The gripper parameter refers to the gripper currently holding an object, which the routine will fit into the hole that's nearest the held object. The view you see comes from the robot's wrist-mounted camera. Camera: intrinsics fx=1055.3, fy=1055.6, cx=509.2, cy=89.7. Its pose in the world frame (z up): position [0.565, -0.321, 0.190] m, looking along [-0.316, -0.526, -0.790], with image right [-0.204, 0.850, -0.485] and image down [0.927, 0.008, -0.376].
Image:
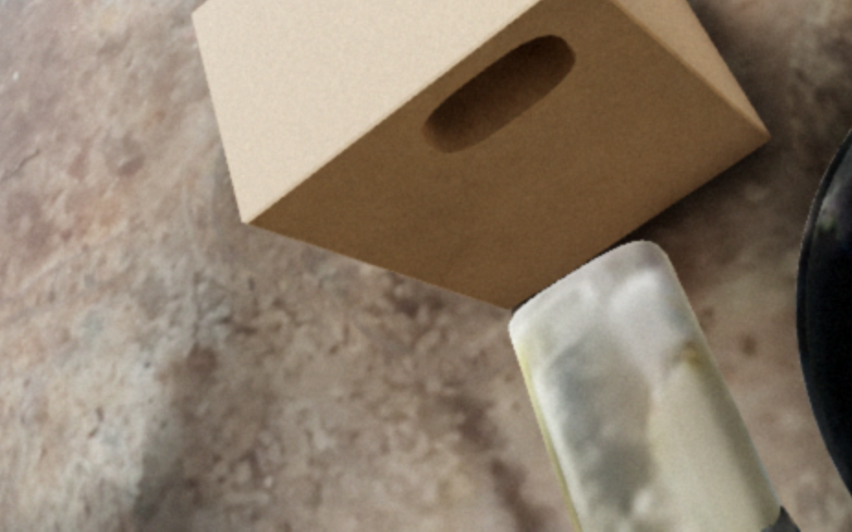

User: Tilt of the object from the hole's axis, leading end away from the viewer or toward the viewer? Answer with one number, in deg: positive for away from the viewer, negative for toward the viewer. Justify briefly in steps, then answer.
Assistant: If it were straight, the object would be seen about 67° from end-on
It's seen about 61° from end-on
Its tail end leans 67 - 61 = 6° toward the viewer, so its leading end points away from the viewer
Answer: +6

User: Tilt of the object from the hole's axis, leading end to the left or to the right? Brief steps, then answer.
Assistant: Leading end at (583, 286)
30 mm back along its center line: (668, 498)
If it were straight, that would be at (679, 501)
The difference has a component of 9.1 px to the left
At about 8.49 px/mm, that's 9.1 / 8.49 = 1.1 mm
Its tail end leans asin(1.1 / 30) = 2° that way, so its leading end points to the right
Answer: right

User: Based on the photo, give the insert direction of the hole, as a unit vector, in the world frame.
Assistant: [-0.80, -0.60, 0.00]

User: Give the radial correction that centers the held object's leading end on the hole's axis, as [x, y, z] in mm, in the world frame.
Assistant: [-0.1, 0.1, 0.4]

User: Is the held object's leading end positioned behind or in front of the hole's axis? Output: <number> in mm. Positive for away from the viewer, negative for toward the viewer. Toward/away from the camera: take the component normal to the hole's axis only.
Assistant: +0.4

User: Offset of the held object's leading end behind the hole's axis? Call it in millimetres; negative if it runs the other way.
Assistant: +0.4

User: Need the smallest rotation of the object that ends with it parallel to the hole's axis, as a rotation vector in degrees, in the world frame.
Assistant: [-4, 5, 0]

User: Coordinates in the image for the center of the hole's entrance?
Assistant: (498, 96)

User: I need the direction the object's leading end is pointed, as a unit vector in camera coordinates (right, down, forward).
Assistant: [-0.29, -0.71, 0.65]

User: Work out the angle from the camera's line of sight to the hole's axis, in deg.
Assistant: 56°

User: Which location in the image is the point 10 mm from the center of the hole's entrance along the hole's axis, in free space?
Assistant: (520, 147)

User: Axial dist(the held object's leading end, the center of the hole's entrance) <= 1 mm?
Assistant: no

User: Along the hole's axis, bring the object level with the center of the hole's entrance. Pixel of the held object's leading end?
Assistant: (498, 97)

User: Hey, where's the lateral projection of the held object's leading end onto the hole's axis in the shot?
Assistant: (582, 285)
